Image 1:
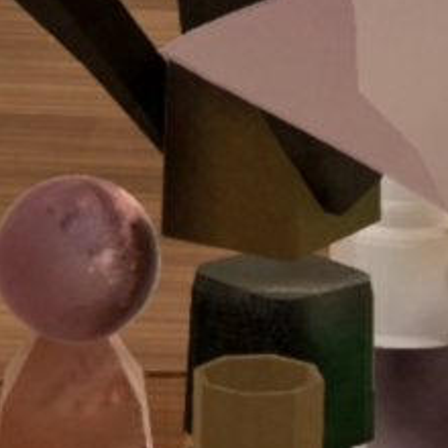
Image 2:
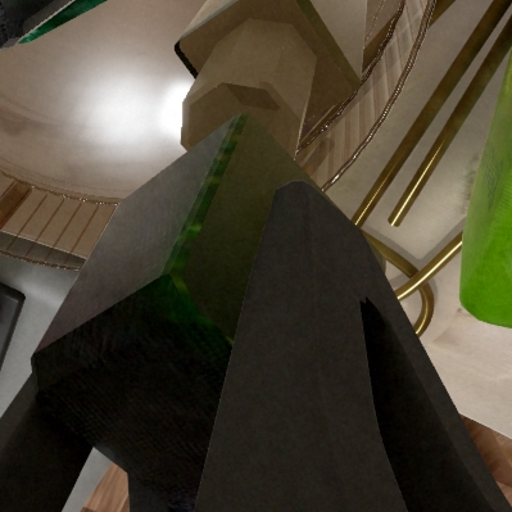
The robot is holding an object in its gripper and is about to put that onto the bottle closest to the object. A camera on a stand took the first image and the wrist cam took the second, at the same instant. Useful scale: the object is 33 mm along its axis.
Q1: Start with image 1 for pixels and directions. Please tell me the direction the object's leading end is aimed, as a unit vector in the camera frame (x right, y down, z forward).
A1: [-0.01, 0.95, 0.32]

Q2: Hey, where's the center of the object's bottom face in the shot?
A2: (271, 226)

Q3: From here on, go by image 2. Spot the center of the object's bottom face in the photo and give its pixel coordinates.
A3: (246, 235)

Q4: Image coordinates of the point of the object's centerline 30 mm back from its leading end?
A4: (198, 404)

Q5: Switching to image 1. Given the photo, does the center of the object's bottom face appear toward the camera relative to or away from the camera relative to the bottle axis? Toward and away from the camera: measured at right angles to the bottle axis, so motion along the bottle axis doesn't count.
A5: toward

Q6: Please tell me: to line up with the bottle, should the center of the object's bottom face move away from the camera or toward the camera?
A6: away

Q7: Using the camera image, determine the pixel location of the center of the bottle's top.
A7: (258, 374)

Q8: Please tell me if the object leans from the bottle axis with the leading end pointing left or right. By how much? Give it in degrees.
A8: right, 1 degree

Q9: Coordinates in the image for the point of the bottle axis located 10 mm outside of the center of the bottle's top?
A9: (260, 321)

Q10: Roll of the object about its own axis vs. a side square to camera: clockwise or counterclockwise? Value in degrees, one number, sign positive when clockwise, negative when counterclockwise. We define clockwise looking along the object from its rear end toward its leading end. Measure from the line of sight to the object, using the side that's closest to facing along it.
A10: 32

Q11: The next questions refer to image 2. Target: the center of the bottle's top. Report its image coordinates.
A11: (238, 133)

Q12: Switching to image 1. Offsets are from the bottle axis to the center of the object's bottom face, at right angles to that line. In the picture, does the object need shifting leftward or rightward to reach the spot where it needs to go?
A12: It needs shifting leftward.

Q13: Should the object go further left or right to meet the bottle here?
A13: left

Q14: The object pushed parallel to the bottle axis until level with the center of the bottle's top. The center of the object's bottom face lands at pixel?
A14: (267, 387)

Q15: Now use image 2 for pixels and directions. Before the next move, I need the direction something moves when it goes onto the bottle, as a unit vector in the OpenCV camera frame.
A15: [0.25, -0.56, 0.79]

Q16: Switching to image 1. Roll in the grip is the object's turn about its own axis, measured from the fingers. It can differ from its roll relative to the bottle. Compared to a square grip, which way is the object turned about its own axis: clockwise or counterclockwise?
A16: counterclockwise

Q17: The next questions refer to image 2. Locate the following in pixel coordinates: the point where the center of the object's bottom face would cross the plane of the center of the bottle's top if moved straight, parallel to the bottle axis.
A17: (276, 138)

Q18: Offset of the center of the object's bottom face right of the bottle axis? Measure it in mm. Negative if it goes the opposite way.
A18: 6.8

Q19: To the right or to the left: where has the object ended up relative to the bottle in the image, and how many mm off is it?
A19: To the right, 6.8 mm
